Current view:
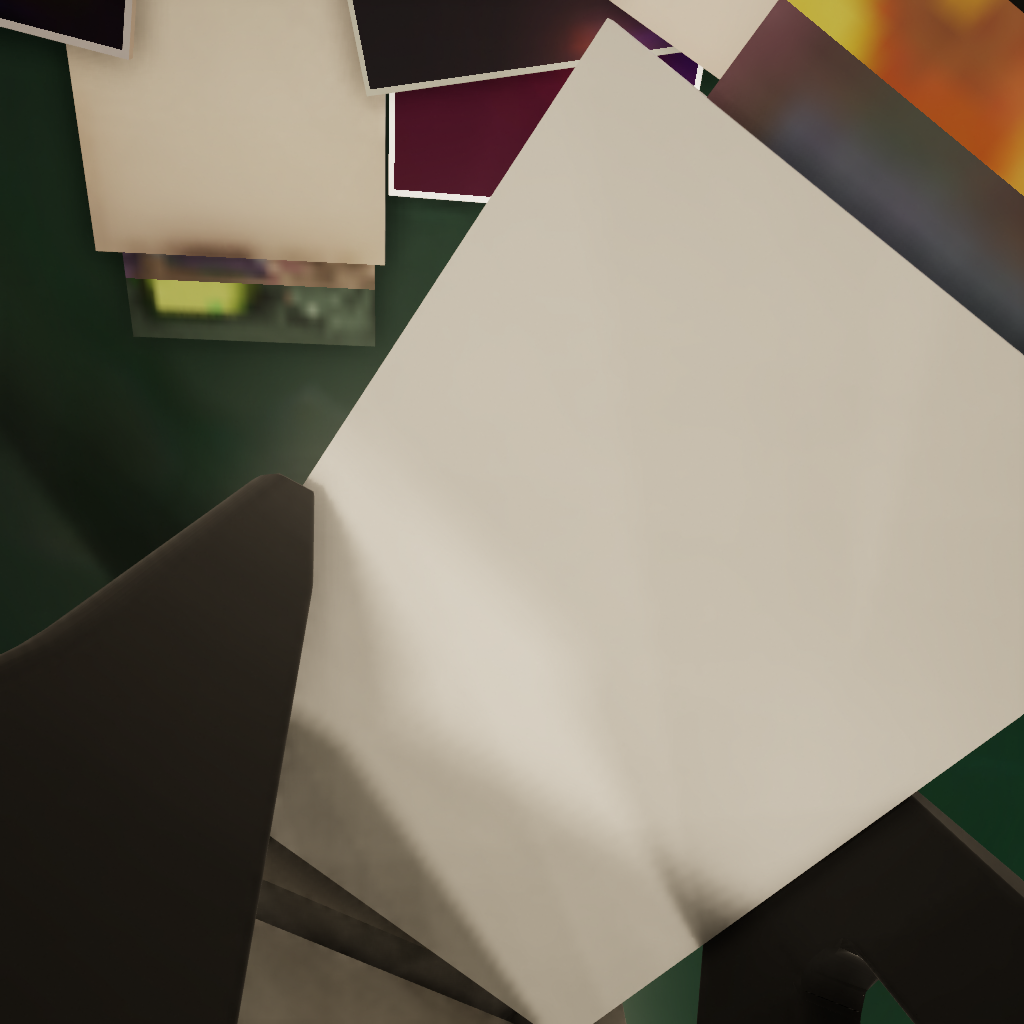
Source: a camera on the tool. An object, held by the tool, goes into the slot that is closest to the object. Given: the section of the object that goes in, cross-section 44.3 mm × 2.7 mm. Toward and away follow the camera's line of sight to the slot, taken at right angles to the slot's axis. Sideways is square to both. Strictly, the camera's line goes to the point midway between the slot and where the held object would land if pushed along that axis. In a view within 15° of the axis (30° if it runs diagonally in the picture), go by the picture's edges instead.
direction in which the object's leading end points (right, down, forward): [-0.57, 0.68, 0.46]
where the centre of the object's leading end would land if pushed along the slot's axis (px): [290, 955]
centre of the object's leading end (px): [358, 884]
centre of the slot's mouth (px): [348, 935]

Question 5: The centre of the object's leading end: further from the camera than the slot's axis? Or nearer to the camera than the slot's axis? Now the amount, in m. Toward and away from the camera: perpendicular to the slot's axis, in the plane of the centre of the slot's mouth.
0.0066 m nearer
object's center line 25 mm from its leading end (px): [528, 712]

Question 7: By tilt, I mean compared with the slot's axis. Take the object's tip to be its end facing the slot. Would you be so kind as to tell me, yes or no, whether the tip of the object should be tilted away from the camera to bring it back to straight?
No

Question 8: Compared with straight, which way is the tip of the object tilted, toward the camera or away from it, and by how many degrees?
Away from the camera, 8°
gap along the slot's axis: 0.0108 m

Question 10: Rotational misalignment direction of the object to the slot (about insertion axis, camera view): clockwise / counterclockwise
clockwise

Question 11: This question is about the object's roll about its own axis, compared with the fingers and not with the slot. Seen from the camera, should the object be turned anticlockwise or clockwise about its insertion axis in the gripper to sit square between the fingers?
Anticlockwise

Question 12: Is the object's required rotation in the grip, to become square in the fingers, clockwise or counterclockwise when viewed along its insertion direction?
Counterclockwise
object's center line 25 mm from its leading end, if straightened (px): [543, 693]
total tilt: 8°
